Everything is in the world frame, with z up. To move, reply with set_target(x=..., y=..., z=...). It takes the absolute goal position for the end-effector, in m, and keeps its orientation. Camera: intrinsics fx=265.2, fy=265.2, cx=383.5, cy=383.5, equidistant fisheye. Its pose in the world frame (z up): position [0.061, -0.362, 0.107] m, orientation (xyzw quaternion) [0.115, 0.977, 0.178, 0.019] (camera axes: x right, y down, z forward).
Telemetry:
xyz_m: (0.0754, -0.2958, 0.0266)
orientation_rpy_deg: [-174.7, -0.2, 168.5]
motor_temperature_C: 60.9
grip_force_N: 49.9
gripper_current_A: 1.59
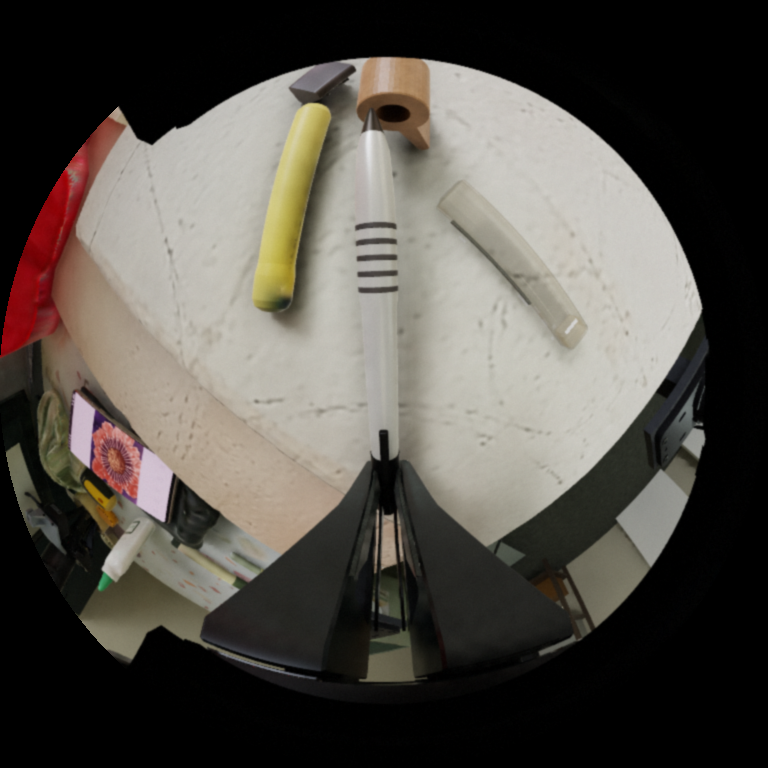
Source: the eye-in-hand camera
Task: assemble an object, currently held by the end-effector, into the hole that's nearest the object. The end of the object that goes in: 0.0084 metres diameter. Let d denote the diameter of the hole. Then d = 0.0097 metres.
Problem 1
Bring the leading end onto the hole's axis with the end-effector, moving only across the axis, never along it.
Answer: set_target(x=0.0699, y=-0.2942, z=0.0218)
